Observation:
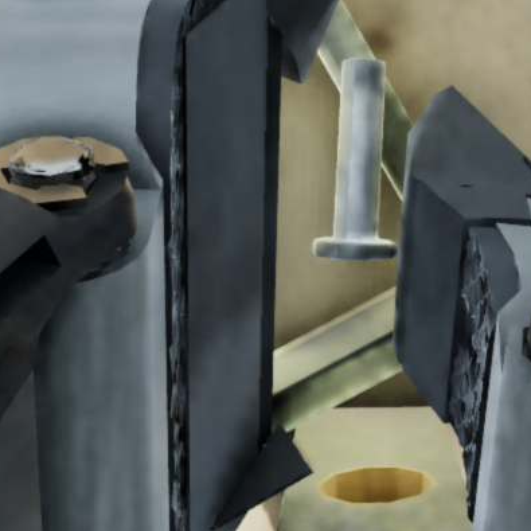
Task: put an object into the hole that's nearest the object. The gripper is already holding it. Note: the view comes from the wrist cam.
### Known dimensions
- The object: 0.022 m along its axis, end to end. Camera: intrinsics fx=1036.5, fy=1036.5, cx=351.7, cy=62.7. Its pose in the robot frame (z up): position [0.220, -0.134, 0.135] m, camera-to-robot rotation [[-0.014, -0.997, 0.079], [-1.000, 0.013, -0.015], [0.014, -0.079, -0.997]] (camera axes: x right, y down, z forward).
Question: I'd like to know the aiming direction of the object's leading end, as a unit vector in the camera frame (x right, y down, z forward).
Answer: [-0.05, 1.00, -0.07]
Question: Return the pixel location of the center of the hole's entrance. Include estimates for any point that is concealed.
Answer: [376, 484]
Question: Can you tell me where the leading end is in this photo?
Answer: [354, 256]
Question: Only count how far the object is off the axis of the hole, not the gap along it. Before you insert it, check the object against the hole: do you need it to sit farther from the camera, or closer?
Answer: Farther
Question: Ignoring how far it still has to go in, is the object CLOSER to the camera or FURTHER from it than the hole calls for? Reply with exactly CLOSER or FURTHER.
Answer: CLOSER
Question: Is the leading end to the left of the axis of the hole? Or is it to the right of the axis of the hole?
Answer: left
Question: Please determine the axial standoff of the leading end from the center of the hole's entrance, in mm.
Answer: 25
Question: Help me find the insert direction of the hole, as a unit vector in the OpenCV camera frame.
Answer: [0.01, 1.00, -0.08]
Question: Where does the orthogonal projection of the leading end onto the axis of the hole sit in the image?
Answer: [372, 255]
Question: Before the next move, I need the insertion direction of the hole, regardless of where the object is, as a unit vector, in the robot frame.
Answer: [-1.00, 0.00, 0.00]
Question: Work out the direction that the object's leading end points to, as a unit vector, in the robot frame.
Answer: [-1.00, 0.06, -0.01]
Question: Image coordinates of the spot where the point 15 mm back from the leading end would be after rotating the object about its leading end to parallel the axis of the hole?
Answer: [352, 124]
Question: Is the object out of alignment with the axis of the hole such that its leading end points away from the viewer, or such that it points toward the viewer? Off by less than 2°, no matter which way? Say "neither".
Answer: neither
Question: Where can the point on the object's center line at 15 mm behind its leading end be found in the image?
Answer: [361, 124]
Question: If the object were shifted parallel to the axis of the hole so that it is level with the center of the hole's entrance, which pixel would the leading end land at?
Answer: [357, 486]
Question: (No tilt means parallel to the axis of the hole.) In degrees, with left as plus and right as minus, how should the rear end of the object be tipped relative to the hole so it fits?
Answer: +3.7°
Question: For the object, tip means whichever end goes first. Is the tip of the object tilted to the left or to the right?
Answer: The tip is tilted to the left.
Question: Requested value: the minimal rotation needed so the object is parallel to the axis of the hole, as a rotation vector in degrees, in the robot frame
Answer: [0, 0, 4]
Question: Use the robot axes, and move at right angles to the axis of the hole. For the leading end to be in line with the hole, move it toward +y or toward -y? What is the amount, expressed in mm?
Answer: 2 mm -y
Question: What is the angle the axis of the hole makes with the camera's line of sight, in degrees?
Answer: 72.4
